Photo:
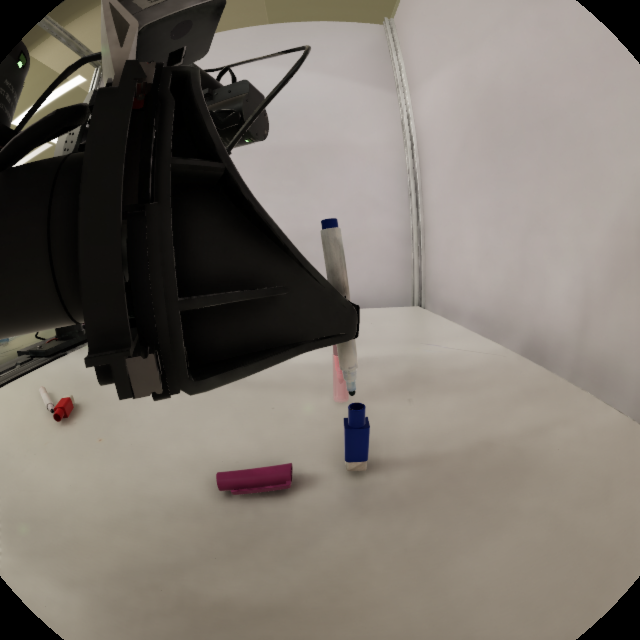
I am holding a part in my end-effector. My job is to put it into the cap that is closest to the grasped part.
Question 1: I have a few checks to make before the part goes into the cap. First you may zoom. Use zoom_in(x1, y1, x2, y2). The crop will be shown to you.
zoom_in(310, 330, 410, 430)
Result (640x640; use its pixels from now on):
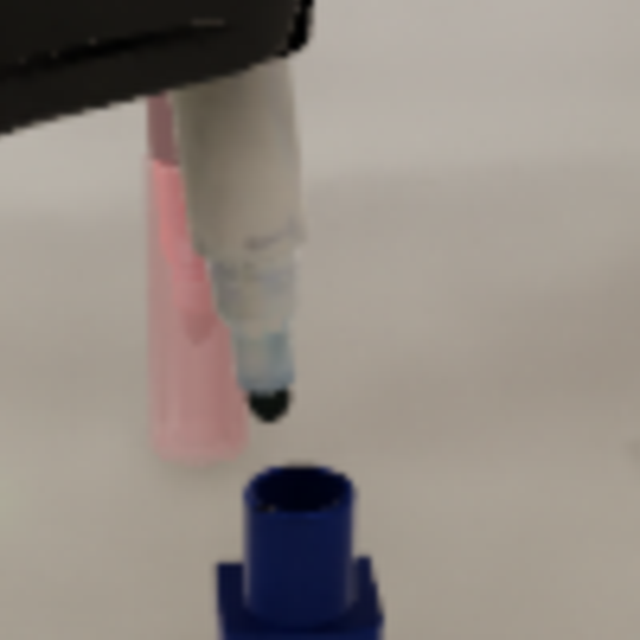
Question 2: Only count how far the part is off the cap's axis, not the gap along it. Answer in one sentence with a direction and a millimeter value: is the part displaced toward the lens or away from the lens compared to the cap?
It is displaced 2.3 mm away from the lens.
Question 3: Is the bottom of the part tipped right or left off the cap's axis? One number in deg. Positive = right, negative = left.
6
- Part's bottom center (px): (271, 419)
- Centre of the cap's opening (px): (299, 489)
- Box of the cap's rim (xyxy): [254, 467, 345, 512]
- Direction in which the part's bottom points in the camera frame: [0.14, 0.97, 0.19]
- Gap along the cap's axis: 5.2 mm
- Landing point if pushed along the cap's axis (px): (271, 475)
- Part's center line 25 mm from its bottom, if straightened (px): (269, 123)
